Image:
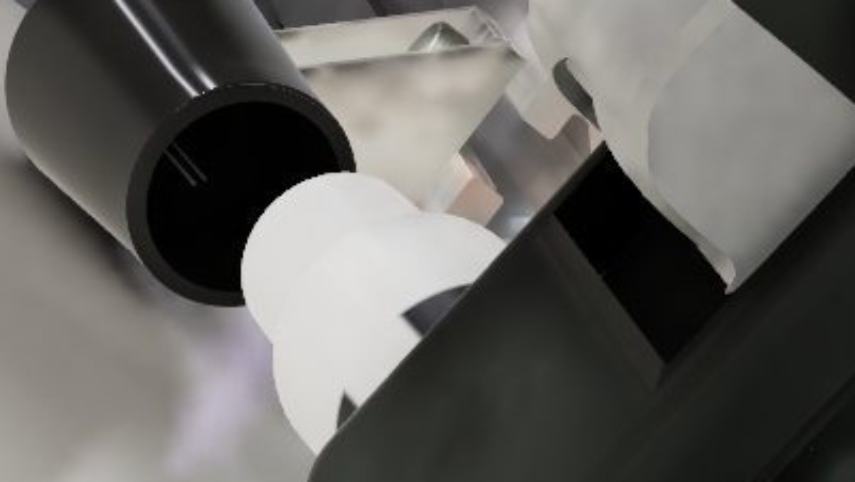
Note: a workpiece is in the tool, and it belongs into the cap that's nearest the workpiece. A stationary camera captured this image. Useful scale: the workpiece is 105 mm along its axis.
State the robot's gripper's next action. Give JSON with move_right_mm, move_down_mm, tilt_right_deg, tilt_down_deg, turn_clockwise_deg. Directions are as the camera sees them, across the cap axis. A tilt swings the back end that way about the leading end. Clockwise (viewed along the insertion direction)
{"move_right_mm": -0.9, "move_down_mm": 1.3, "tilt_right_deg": 0, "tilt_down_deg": 0, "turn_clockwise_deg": 0}
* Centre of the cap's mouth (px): (244, 197)
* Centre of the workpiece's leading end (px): (333, 262)
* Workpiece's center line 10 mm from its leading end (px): (391, 326)
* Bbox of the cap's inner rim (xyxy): [146, 101, 341, 291]
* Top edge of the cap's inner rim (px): (236, 102)
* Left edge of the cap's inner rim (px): (145, 216)
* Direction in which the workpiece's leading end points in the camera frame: [-0.45, -0.47, 0.76]
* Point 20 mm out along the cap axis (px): (351, 320)
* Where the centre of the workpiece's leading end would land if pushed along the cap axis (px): (256, 176)
